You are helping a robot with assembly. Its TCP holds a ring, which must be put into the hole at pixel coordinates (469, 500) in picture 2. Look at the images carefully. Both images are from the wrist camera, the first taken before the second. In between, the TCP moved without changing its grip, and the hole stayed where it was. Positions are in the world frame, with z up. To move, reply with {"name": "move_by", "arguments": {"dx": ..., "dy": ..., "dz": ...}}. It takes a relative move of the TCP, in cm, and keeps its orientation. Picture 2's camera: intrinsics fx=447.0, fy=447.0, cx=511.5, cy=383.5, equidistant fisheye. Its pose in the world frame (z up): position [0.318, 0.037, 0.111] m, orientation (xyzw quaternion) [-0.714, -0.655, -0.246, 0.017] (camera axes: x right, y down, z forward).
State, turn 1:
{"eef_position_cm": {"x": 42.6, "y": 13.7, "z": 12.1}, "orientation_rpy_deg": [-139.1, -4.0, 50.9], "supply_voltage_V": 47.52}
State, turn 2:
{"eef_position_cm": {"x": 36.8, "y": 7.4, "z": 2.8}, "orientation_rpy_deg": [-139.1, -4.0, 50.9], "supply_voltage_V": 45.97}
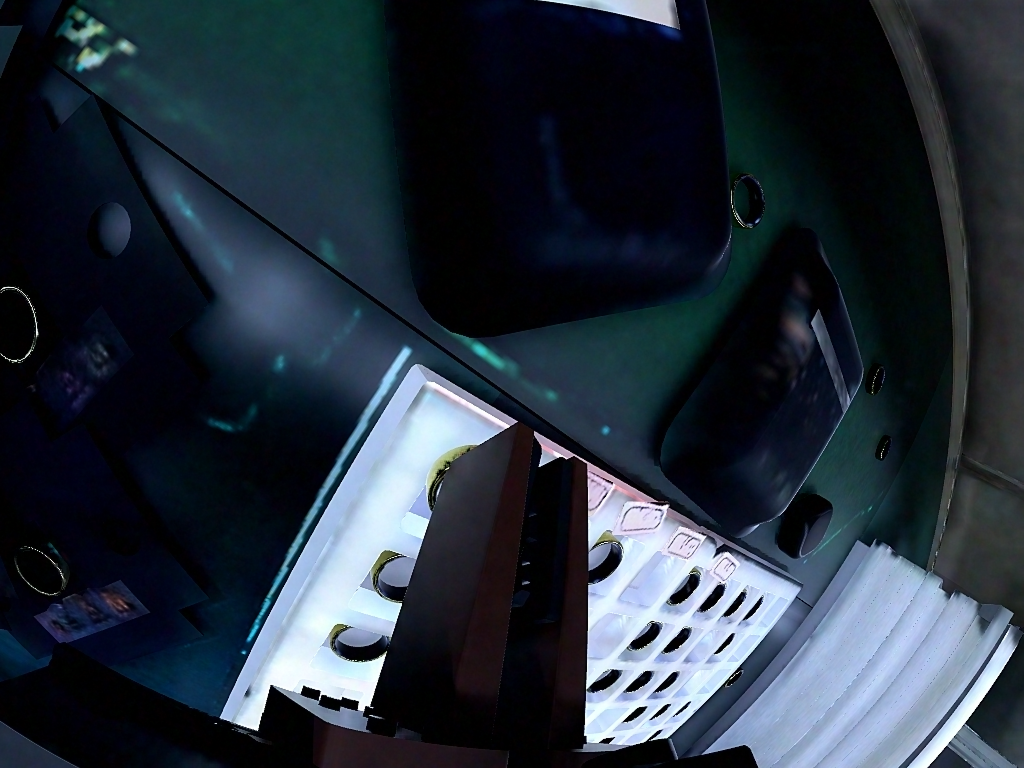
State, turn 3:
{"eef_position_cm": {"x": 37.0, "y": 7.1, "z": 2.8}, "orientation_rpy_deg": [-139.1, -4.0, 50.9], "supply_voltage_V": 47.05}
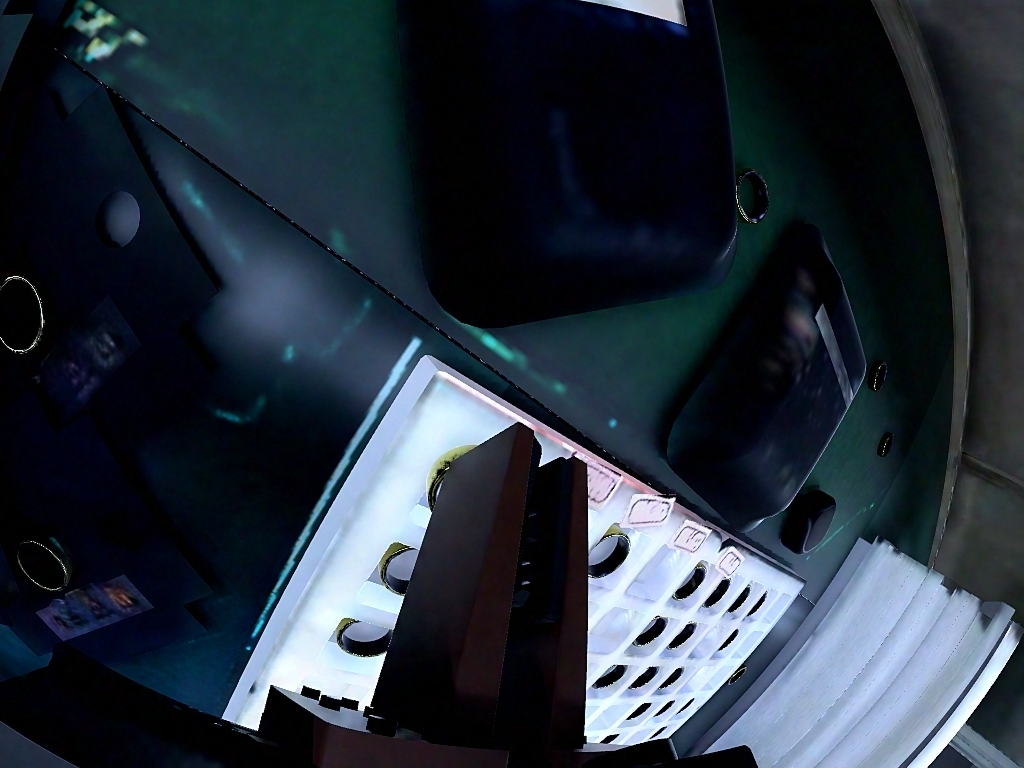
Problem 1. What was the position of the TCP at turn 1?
{"x": 42.6, "y": 13.7, "z": 12.1}
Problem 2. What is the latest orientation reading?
[-139.1, -4.0, 50.9]
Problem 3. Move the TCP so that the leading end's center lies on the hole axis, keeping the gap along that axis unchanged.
{"name": "move_by", "arguments": {"dx": 1.2, "dy": 0.2, "dz": 0.0}}
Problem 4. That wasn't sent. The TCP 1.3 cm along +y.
{"name": "move_by", "arguments": {"dx": 0.0, "dy": 1.3, "dz": 0.0}}
